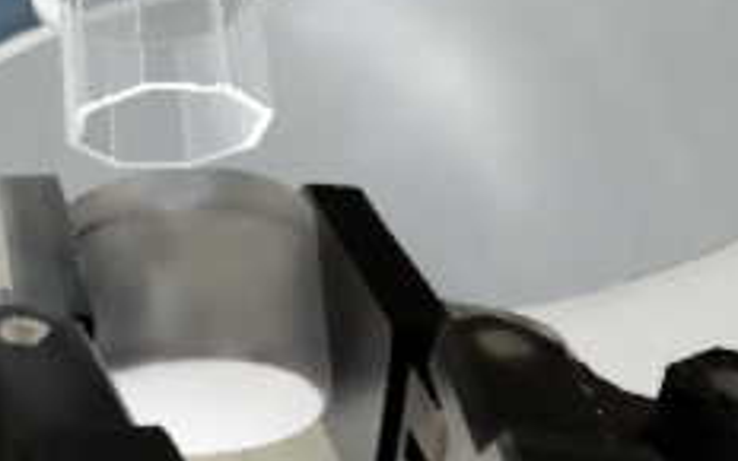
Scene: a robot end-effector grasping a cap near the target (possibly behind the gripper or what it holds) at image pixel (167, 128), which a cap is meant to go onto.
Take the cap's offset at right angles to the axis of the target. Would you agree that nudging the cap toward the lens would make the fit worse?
Yes

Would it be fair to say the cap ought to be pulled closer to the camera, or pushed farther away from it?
pushed

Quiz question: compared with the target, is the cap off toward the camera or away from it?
Toward it

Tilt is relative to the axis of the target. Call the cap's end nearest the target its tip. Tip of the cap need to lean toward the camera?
Yes

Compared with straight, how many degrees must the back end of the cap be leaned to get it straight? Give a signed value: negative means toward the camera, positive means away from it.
+8.1°
